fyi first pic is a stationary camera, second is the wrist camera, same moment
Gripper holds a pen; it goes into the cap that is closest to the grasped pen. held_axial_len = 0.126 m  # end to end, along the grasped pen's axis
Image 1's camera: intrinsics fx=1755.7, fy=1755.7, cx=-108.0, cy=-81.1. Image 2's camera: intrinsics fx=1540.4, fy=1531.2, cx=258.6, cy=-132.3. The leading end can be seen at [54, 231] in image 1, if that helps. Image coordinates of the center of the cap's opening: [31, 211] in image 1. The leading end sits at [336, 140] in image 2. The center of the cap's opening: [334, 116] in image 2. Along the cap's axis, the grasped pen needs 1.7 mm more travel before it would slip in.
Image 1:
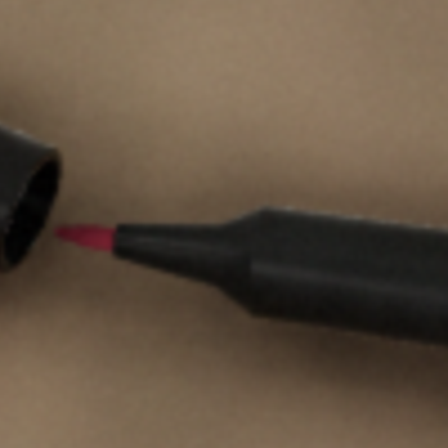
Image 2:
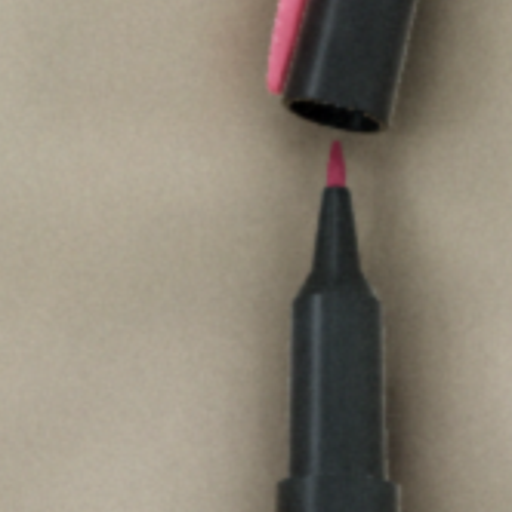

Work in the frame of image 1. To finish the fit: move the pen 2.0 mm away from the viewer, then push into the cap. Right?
Not yet. That move goes the wrong way. Tilt the pen's back end 16 deg toward the bottom of the picture, pivoting on its leading end. Shift the pen 2.0 mm toward the viewer. Then push it straight in.
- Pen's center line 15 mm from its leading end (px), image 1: [248, 259]
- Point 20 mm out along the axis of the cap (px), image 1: [276, 322]
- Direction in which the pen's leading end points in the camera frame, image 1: [-0.93, -0.08, 0.36]
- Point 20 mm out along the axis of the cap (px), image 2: [283, 328]
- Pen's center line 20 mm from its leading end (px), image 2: [336, 352]
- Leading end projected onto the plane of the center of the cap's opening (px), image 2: [340, 123]
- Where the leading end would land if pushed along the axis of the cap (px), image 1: [34, 222]
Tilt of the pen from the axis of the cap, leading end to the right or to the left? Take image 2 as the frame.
Left
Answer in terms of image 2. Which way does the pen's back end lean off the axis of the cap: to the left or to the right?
Right
